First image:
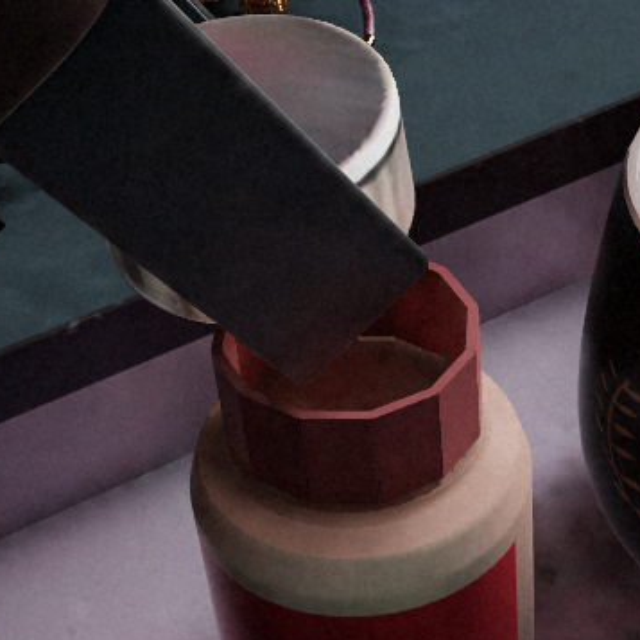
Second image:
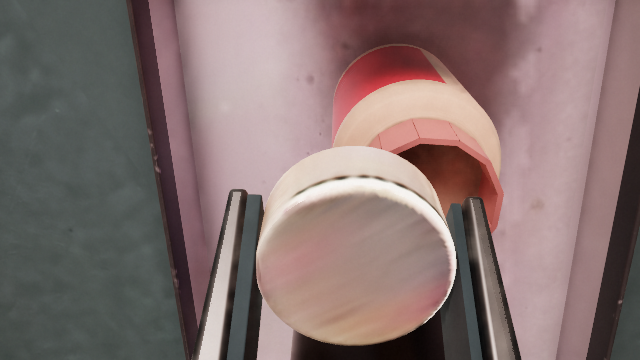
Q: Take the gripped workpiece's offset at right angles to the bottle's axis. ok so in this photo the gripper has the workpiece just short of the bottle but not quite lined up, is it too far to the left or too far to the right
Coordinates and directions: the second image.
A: too far to the left

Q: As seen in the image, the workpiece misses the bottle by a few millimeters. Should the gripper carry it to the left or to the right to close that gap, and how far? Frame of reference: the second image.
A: To the right, 19 mm

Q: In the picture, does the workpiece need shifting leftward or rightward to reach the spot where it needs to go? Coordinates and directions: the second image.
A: It needs shifting rightward.

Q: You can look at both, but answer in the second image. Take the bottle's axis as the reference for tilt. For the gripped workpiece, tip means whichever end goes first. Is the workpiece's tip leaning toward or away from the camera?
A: It's leaning toward the camera.

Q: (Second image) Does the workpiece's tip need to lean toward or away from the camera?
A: It needs to lean away from the camera.
